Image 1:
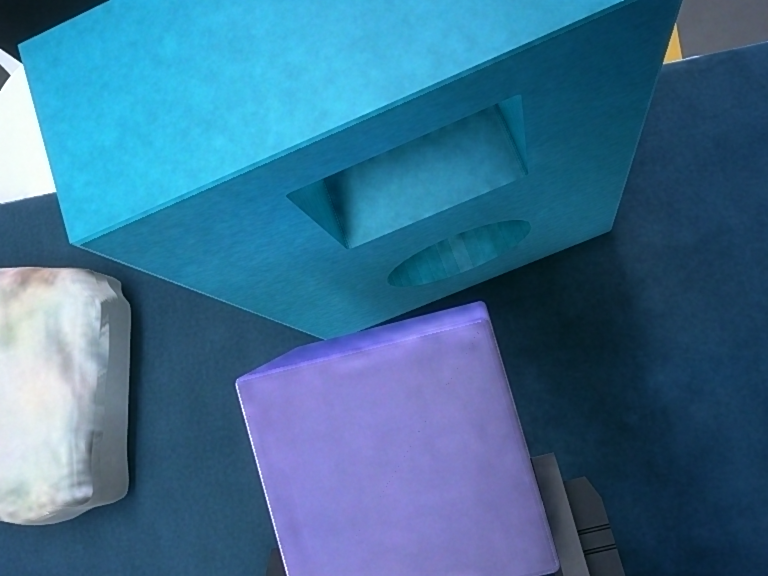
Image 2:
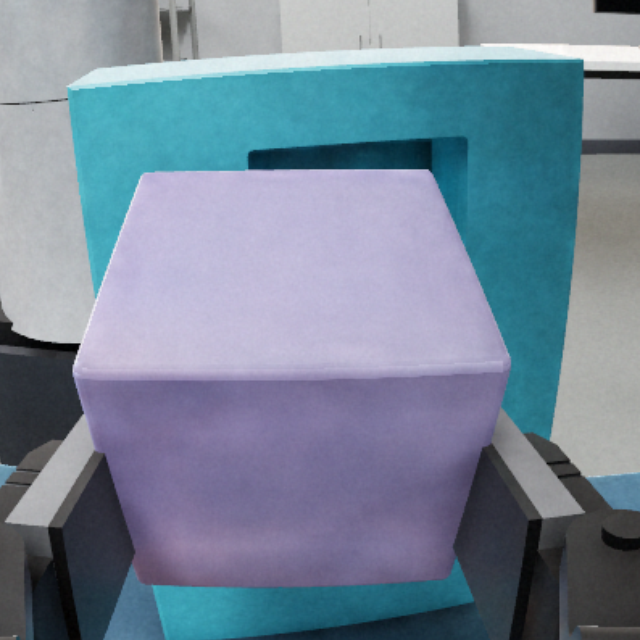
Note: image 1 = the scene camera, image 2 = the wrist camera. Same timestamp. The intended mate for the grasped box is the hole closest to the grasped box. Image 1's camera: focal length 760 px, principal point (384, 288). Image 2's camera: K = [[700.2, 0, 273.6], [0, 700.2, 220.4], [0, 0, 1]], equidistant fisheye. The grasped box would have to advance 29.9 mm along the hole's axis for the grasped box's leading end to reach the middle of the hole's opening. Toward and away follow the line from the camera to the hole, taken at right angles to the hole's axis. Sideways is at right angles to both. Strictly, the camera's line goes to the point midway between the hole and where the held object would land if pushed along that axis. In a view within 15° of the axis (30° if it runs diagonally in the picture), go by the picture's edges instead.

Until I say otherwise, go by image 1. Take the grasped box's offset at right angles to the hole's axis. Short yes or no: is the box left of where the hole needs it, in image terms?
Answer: Yes
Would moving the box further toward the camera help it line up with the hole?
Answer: No
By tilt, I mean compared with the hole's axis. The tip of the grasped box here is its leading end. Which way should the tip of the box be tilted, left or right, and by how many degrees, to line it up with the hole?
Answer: Left, 5.3 degrees
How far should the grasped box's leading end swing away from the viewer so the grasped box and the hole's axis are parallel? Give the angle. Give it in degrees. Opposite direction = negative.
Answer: 14.3
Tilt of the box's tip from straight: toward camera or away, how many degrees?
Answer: Toward, 14.3°
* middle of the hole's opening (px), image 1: (420, 183)
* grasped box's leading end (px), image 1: (373, 333)
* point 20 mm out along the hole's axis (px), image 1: (451, 261)
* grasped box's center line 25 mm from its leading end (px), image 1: (403, 441)
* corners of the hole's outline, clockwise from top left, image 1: (284, 195), (521, 93), (528, 175), (347, 249)
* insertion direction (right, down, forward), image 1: [-0.33, -0.91, 0.24]
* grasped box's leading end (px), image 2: (287, 285)
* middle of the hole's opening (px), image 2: (363, 248)
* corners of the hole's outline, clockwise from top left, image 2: (247, 150), (468, 135), (461, 332), (261, 355)
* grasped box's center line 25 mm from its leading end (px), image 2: (289, 376)
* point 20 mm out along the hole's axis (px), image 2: (384, 280)
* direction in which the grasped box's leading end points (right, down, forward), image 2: [0.00, -0.52, 0.86]
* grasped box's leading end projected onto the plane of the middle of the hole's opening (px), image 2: (271, 235)
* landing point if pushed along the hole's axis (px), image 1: (330, 213)
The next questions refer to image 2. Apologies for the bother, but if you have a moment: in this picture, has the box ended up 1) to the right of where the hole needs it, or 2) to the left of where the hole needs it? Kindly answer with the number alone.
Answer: 2
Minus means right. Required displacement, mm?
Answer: -17.8 mm
